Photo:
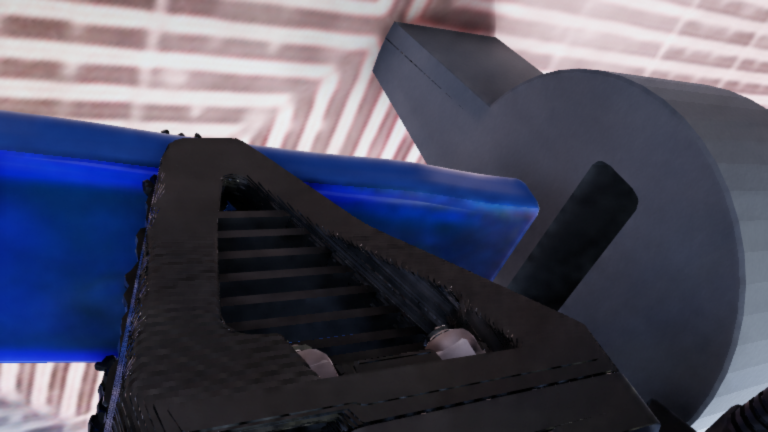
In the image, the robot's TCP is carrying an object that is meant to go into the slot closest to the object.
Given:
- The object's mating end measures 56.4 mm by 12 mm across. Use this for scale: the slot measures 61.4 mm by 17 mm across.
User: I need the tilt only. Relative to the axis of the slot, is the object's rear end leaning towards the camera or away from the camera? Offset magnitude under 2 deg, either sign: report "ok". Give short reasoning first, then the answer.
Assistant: Leading end at (482,274)
50 mm back along its center line: (294,263)
If it were straight, that would be at (307,290)
The difference has a component of 12.9 px away from the camera
At about 2.3 px/mm, that's 12.9 / 2.3 = 5.6 mm
Its rear end leans asin(5.6 / 50) = 6° that way, so its leading end points towards the camera
Answer: away
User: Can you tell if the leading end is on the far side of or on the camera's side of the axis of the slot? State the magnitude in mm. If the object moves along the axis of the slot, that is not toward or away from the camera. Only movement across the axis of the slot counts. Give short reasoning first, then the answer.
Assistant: Leading end at (482,274), slot at (556,265)
Gap along the axis ≈ 23.9 mm
Pushed straight in, it lands at (548,268)
Its miss has a component of 8.1 px away from the camera
Scale that way ≈ 2.86 px/mm
Offset = 8.1 / 2.86 = 2.8 mm
Answer: far side, 2.8 mm
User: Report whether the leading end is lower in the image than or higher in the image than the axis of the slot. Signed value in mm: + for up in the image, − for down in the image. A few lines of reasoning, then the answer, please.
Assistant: Leading end at (482,274), slot at (556,265)
Gap along the axis ≈ 23.9 mm
Pushed straight in, it lands at (548,268)
Its miss has a component of 2.3 px down in the image
Scale that way ≈ 3.78 px/mm
Offset = 2.3 / 3.78 = 0.6 mm
Answer: -0.6
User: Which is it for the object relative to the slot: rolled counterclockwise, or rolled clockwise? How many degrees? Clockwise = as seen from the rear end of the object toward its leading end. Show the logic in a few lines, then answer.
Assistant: Across its leading end, its midline runs from (437,343) to (535,192)
Matched to the slot, that would run from (437,343) to (535,192)
So it's rolled about 0°
Answer: 0 deg
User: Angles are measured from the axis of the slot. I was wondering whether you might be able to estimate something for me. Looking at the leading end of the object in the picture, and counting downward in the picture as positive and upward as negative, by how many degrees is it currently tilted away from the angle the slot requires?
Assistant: +7°
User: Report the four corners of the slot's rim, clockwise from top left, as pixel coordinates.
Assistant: (599,154), (643,200), (517,363), (486,316)
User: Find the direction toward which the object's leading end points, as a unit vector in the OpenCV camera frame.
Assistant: [0.88, 0.08, 0.47]
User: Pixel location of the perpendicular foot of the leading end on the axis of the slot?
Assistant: (490,271)
